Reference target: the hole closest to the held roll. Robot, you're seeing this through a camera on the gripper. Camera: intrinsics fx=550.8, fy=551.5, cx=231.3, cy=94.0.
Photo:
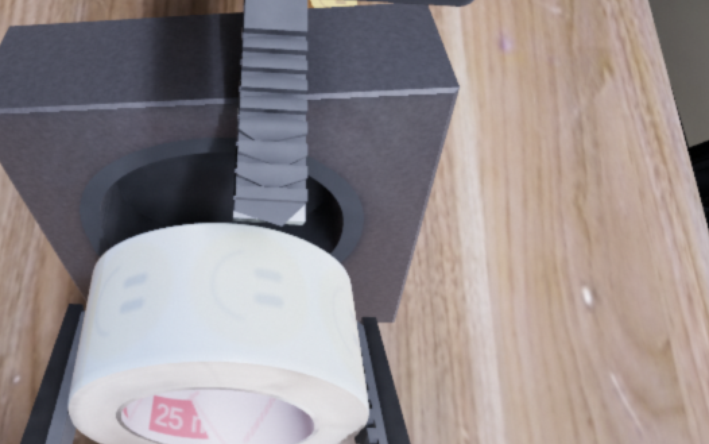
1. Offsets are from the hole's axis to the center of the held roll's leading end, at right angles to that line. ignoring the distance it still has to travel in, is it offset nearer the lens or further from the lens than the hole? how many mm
further from the lens, 3.1 mm
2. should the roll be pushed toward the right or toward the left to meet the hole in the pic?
toward the left
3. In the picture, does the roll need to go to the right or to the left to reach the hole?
It needs to go to the left.
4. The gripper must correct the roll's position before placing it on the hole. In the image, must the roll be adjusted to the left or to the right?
To the left
